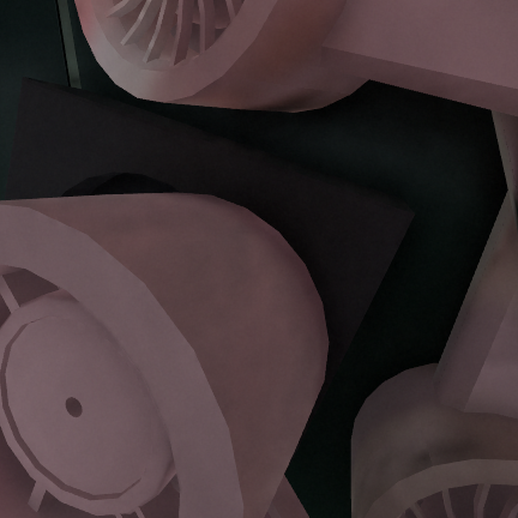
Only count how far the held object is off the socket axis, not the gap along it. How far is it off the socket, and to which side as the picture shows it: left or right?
26.1 mm to the right
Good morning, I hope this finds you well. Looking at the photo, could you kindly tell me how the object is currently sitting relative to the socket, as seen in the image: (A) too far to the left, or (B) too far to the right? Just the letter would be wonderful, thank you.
B
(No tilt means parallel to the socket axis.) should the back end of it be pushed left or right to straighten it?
right
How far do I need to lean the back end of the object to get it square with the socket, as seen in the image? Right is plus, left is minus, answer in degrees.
7°
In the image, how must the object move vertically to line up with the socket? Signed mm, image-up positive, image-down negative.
+1.0 mm
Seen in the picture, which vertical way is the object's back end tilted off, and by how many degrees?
Up, 3°
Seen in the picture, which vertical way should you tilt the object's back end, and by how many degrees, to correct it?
Down, 3°
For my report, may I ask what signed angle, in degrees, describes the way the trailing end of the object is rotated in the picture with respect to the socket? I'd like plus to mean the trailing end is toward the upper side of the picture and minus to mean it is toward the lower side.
+3°
